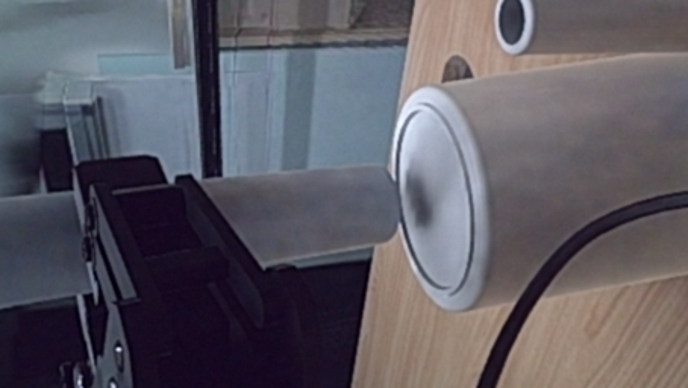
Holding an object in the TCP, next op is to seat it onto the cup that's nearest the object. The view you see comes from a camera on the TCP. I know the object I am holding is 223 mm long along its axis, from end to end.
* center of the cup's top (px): (431, 197)
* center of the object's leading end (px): (382, 202)
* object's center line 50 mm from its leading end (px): (214, 224)
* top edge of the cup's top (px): (415, 88)
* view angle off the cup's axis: 67°
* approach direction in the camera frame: [0.93, -0.08, 0.36]
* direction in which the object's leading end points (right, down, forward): [0.85, -0.03, 0.52]
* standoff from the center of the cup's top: 0.011 m
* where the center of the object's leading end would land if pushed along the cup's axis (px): (414, 198)
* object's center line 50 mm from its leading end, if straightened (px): (210, 227)

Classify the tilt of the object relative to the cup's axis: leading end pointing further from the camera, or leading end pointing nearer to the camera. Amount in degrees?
further, 10°

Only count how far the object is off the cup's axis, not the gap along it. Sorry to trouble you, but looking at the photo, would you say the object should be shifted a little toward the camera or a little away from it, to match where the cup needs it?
toward

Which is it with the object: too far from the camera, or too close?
Too far from the camera, 13 mm.

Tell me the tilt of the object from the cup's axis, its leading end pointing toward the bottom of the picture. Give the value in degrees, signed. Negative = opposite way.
+1

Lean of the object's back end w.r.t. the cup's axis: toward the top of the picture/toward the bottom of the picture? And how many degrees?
up, 1°
